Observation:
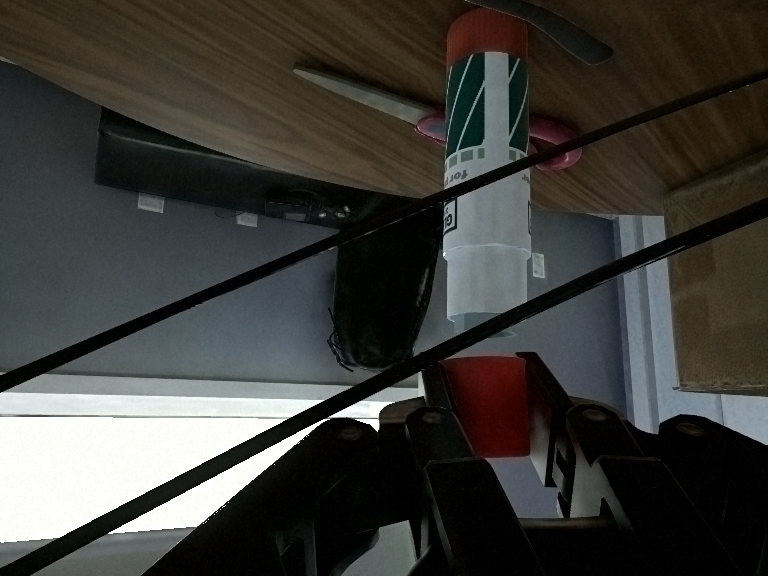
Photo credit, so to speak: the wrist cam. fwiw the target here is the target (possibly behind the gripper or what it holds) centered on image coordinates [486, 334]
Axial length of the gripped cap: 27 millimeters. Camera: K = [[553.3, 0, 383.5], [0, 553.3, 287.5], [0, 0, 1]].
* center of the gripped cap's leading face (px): (479, 362)
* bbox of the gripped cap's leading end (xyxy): [434, 355, 525, 367]
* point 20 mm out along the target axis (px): (486, 403)
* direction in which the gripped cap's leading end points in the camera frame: [-0.01, -0.97, 0.26]
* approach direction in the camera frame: [0.04, -0.98, 0.21]
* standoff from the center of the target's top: 8.2 mm
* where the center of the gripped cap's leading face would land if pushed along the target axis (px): (480, 334)
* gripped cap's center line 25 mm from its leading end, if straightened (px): (479, 450)
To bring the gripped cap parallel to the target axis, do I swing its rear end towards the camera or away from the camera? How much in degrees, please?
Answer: away, 2°
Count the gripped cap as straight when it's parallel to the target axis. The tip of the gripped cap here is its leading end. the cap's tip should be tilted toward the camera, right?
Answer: yes
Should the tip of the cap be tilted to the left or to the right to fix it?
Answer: The tip should be tilted to the right.
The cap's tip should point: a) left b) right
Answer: b
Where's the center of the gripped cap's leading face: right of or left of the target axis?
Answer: left
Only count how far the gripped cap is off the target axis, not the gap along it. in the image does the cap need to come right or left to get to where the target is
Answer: right
